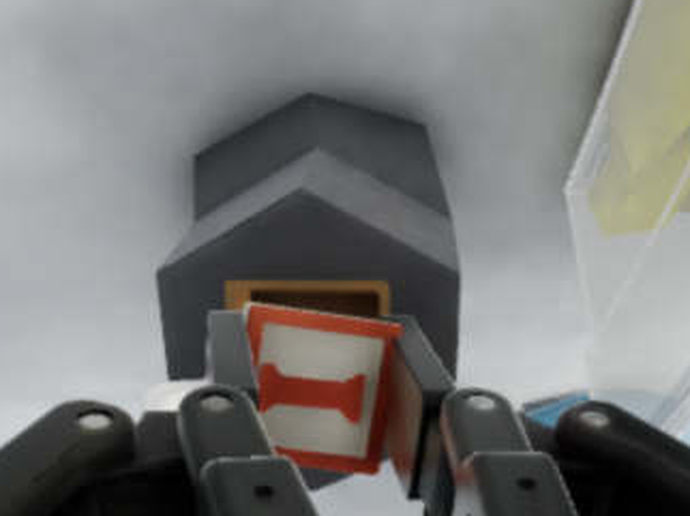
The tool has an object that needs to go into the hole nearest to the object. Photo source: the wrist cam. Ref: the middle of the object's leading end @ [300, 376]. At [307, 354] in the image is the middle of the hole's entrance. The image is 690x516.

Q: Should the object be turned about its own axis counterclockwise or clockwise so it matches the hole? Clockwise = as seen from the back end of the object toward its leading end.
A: counterclockwise
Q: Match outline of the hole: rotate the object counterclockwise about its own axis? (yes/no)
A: yes
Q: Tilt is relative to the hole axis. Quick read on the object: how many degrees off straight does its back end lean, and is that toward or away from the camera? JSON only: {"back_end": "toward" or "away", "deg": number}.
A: {"back_end": "toward", "deg": 27}
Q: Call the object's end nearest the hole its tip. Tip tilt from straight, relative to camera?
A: 27° away from the camera.
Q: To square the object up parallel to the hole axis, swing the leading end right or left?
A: right
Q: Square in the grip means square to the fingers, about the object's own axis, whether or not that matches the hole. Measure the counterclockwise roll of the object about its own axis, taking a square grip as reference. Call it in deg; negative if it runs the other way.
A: -7
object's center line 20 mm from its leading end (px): [309, 384]
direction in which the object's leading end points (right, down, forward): [0.04, 0.06, 1.00]
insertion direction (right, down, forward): [0.25, -0.36, 0.90]
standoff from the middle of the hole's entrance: 10.5 mm
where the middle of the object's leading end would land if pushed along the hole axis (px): [305, 355]
